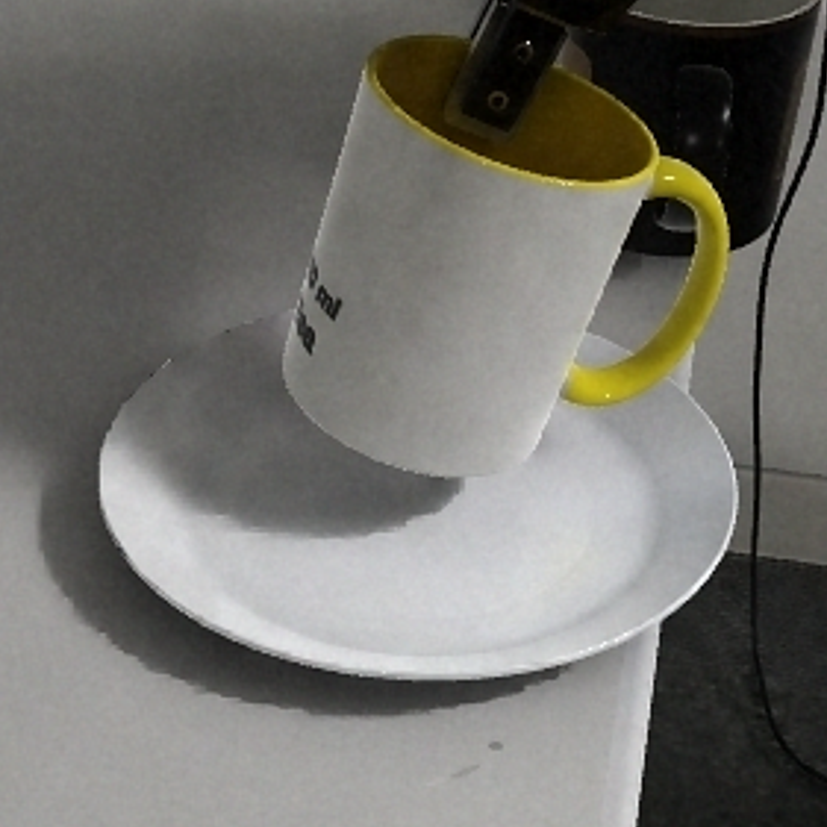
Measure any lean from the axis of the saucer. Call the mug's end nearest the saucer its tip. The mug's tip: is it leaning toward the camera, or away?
toward
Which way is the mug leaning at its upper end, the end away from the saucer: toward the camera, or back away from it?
Back away from it
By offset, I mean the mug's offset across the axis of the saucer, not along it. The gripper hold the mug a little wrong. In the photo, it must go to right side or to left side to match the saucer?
Right side
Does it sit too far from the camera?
Yes.
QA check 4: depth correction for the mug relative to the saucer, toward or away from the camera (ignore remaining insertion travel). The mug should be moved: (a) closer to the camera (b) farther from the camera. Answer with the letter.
a
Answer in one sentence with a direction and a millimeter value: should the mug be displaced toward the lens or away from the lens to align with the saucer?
It should be displaced 12 mm toward the lens.
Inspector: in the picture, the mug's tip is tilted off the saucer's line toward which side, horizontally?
Left
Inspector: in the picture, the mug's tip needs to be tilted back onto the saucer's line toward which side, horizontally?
Right
